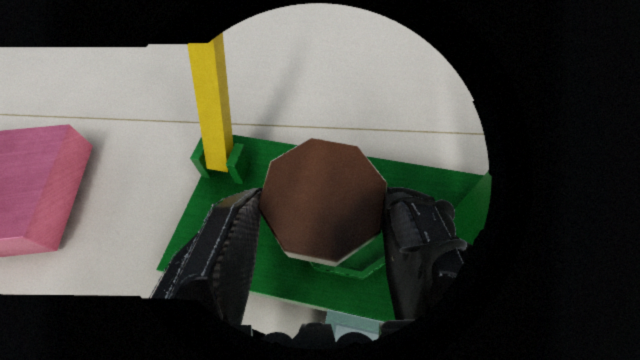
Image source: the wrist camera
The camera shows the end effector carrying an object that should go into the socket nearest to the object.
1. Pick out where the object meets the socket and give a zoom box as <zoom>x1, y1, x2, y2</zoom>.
<zoom>180, 70, 470, 360</zoom>
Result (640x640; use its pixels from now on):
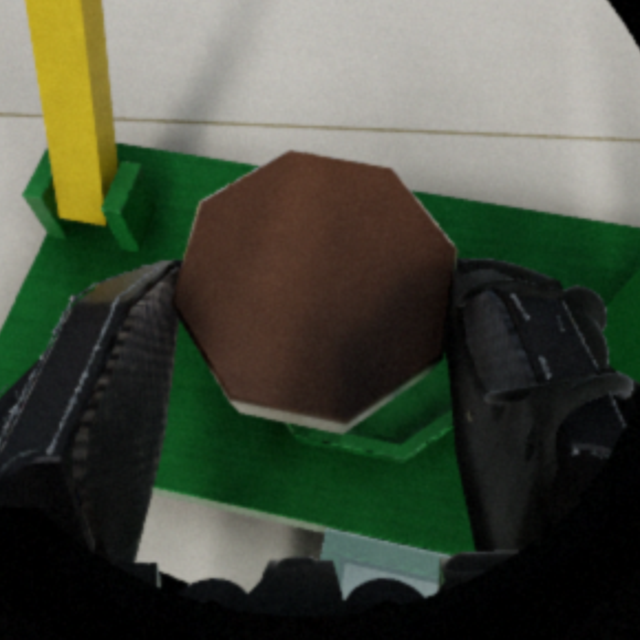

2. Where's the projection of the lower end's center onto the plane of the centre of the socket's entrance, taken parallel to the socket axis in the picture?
[316, 353]

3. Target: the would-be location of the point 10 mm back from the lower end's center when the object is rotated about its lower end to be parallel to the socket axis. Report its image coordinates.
[315, 279]

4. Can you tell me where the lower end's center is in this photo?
[315, 304]

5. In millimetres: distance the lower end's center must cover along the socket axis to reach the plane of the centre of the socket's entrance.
25 mm

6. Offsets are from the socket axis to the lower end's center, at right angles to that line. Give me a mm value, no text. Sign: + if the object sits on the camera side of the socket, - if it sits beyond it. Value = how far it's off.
7

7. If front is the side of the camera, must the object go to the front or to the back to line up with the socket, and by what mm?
To the back, 7 mm.

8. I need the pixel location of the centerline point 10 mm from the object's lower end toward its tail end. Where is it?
[315, 289]

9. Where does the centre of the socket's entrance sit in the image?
[370, 327]

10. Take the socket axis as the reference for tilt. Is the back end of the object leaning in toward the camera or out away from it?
toward

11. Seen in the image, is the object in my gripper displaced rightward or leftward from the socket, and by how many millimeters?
Leftward, 12 mm

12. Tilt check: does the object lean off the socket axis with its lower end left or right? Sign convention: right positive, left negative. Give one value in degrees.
-1

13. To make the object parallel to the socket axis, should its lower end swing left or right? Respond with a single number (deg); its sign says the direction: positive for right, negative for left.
1

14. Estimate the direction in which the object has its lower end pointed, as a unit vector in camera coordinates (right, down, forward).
[0.01, 0.35, 0.94]

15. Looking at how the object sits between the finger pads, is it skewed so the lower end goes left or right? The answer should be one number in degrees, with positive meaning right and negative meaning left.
0
